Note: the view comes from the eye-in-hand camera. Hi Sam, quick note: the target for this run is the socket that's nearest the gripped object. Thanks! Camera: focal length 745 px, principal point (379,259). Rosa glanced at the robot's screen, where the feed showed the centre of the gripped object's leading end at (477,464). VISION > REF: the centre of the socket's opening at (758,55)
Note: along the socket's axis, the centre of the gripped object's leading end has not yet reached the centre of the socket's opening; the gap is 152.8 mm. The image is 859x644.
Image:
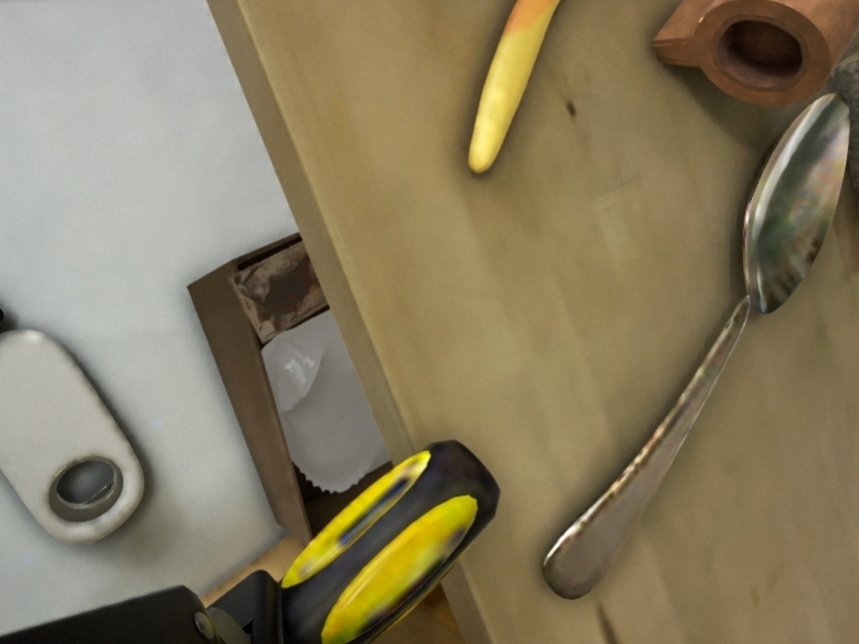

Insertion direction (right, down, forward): [0.60, -0.73, 0.33]
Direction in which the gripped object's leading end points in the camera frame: [0.75, -0.59, 0.29]
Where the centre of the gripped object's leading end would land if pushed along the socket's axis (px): (743,74)
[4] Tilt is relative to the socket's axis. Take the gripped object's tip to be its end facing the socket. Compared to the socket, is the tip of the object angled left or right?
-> Right.
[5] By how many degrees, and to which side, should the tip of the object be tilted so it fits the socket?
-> 12° to the left
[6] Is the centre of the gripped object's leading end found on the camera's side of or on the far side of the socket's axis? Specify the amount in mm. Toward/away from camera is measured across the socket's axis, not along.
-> Far side, 9.8 mm
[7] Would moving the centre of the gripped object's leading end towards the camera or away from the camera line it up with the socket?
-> Towards
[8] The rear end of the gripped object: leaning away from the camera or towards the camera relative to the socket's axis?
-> Towards
